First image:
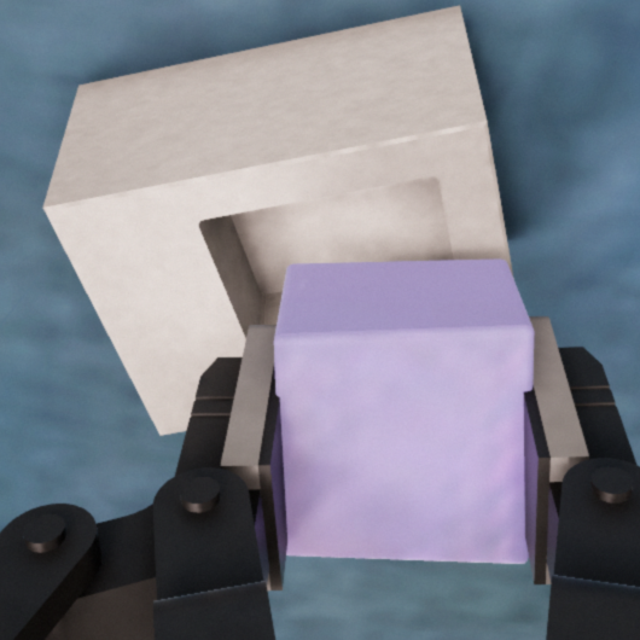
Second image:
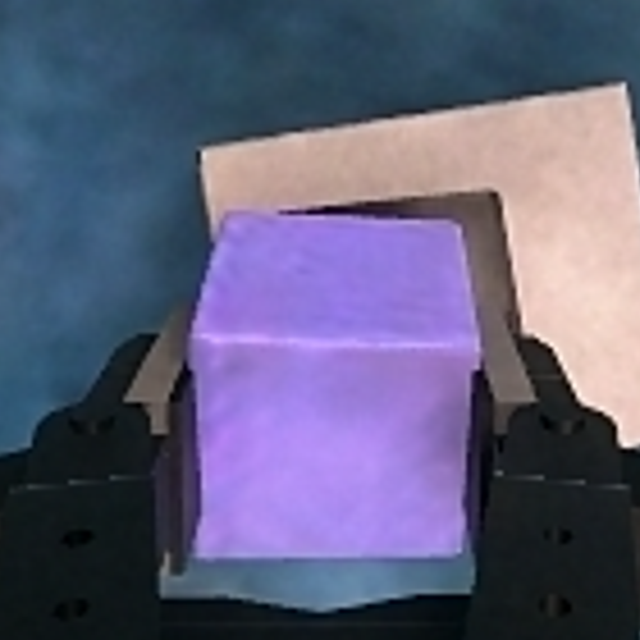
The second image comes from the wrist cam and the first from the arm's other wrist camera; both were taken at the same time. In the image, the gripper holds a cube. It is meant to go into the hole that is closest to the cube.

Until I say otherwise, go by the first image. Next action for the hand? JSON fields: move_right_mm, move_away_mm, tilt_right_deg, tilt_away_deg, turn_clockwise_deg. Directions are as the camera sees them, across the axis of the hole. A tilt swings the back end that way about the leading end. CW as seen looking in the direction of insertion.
{"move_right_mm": -9.5, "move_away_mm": -2.7, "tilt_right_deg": 2, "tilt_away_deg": 27, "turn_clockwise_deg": -10}
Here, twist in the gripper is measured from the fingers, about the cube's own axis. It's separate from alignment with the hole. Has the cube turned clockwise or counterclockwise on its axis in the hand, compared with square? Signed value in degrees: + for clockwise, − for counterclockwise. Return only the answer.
0
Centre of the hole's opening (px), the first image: (341, 283)
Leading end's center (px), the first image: (398, 358)
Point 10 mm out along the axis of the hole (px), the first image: (343, 321)
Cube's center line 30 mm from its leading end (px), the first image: (401, 432)
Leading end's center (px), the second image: (340, 308)
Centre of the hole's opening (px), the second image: (398, 312)
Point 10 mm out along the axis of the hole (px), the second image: (398, 319)
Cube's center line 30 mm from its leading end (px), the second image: (335, 432)
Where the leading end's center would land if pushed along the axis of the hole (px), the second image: (346, 296)
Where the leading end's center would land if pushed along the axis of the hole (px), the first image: (392, 290)
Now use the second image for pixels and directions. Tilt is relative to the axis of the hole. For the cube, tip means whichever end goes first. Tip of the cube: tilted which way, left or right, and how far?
2° to the left
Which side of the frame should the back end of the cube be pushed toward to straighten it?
Left
